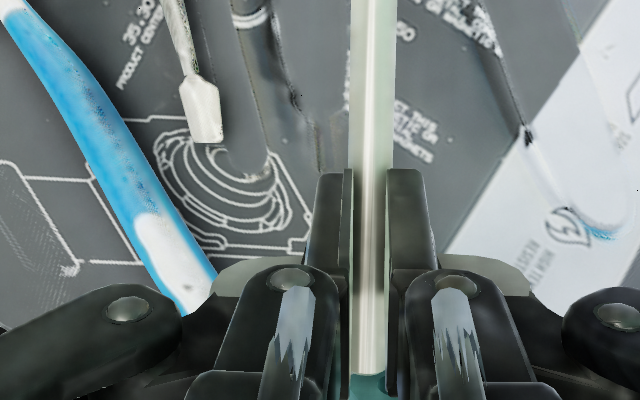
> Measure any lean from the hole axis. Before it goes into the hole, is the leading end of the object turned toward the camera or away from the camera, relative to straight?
toward
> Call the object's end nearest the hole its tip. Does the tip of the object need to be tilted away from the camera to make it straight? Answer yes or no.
yes
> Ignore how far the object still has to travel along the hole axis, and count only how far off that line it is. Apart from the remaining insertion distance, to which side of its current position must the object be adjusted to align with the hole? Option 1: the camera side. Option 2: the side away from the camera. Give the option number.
2
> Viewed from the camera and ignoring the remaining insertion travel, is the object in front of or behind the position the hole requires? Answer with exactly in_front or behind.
in_front
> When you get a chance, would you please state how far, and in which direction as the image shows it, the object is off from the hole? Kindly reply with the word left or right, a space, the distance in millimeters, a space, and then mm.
left 6.9 mm
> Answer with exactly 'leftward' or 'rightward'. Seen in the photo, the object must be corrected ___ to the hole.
rightward
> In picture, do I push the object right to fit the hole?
Yes
